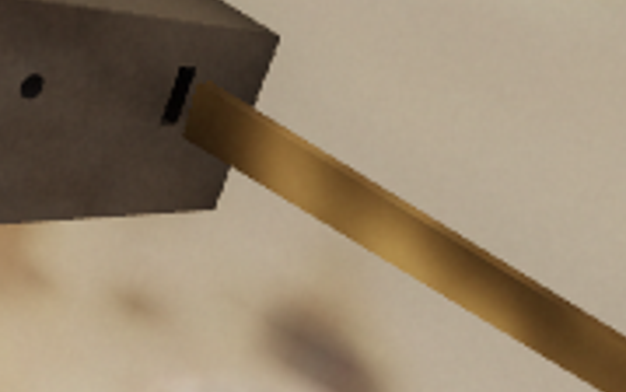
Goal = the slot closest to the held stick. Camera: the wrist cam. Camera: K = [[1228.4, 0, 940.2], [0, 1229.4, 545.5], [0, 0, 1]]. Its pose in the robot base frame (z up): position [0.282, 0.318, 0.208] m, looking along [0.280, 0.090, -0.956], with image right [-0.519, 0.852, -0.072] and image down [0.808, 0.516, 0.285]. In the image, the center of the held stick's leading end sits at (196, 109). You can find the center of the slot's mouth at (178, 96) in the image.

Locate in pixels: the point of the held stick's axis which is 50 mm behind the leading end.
(486, 286)
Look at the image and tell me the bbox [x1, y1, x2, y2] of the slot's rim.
[159, 66, 196, 125]
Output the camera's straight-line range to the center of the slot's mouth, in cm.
23.3 cm
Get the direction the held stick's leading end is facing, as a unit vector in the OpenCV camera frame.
[-0.85, -0.52, -0.08]
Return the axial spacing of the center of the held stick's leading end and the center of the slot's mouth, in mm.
5.1 mm
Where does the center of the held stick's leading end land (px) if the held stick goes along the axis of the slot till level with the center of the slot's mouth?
(166, 91)
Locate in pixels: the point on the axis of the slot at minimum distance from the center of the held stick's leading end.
(208, 114)
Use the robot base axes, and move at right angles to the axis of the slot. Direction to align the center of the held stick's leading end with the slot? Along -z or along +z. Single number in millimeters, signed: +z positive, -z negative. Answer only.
-3.1
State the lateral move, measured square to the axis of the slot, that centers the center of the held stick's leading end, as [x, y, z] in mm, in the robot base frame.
[0.7, 0.0, -3.1]
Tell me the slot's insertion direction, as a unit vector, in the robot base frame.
[0.00, -1.00, 0.00]
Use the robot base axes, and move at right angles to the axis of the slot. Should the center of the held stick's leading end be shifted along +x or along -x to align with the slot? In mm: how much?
+x, 0.7 mm
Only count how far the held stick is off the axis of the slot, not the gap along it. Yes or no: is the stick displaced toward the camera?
Yes
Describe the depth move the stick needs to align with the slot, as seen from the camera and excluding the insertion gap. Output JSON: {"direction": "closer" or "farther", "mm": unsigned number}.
{"direction": "farther", "mm": 3.2}
